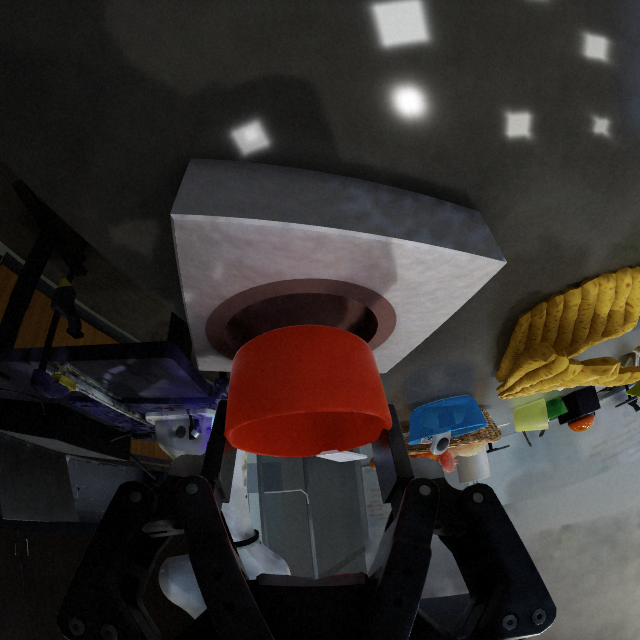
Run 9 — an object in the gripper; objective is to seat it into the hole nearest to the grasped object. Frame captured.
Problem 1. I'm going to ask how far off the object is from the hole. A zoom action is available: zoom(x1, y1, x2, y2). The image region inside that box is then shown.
zoom(120, 180, 430, 490)
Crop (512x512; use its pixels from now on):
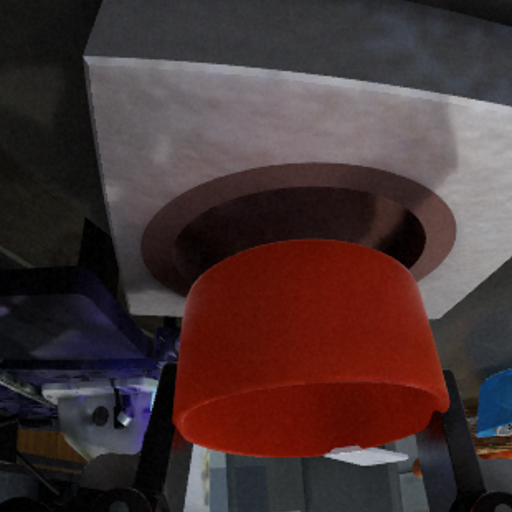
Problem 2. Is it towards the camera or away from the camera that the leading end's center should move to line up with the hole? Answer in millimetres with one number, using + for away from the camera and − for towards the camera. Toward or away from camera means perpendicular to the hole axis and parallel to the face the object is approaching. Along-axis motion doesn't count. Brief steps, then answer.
Leading end at (302, 300), hole at (300, 259)
Gap along the axis ≈ 7.8 mm
Pushed straight in, it lands at (299, 272)
Its miss has a component of 13.5 px away from the camera
Scale that way ≈ 1.72 px/mm
Offset = 13.5 / 1.72 = 7.8 mm
Answer: -7.8
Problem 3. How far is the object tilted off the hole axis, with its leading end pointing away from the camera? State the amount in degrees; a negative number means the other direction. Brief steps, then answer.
If it were straight, the object would be seen about 68° from end-on
It's seen about 60° from end-on
Its rear end leans 68 - 60 = 8° towards the camera, so its leading end points away from the camera
Answer: +8
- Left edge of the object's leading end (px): (193, 307)
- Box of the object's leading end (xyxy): [192, 234, 410, 346]
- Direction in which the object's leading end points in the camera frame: [-0.10, -0.79, 0.60]
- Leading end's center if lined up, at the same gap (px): (302, 288)
